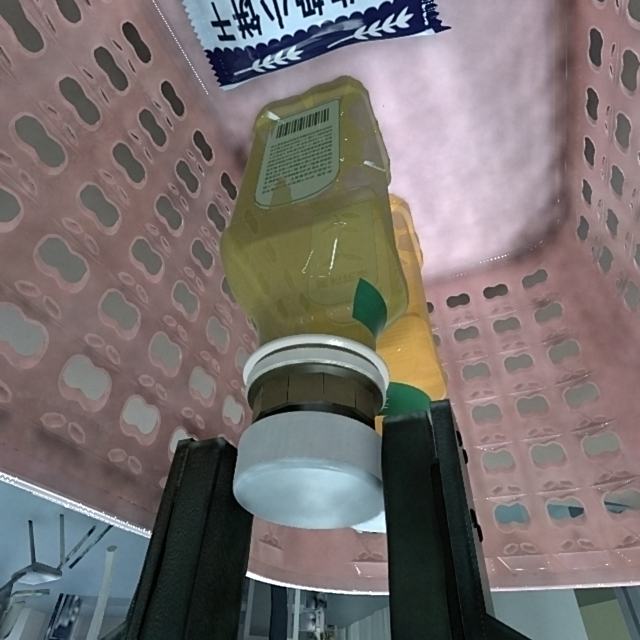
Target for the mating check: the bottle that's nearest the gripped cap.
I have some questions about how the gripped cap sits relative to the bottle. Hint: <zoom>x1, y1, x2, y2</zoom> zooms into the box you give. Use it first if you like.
<zoom>200, 360, 420, 580</zoom>
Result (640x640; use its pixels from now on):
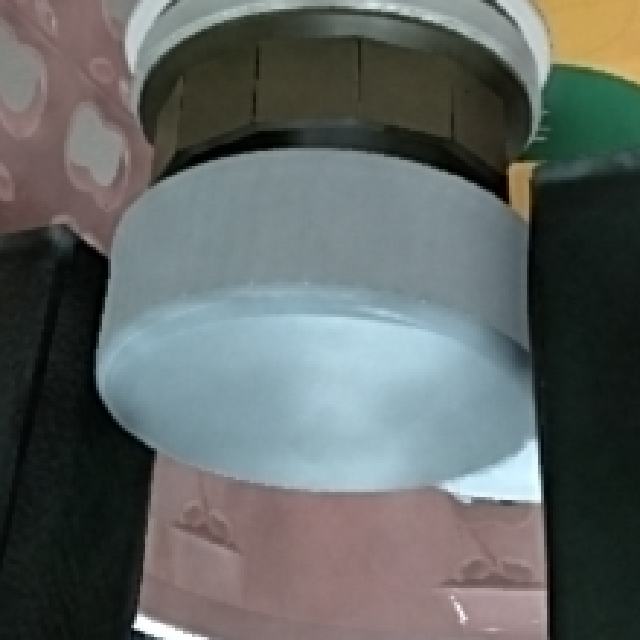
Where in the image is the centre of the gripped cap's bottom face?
(330, 268)
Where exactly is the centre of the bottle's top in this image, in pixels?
(332, 209)
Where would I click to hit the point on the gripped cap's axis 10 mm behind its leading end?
(322, 377)
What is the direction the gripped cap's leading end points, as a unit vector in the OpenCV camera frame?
[0.05, -0.70, 0.71]
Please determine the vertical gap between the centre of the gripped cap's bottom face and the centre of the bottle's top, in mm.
5 mm
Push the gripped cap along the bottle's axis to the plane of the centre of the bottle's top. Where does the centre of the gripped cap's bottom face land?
(332, 217)
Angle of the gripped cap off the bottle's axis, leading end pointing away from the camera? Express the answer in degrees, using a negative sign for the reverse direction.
5
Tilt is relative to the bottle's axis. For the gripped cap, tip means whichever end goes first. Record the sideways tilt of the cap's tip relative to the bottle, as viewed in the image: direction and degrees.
Right, 2°
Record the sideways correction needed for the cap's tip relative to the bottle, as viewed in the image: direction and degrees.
Left, 2°
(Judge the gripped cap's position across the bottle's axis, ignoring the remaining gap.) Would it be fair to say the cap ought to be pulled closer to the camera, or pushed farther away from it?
pulled
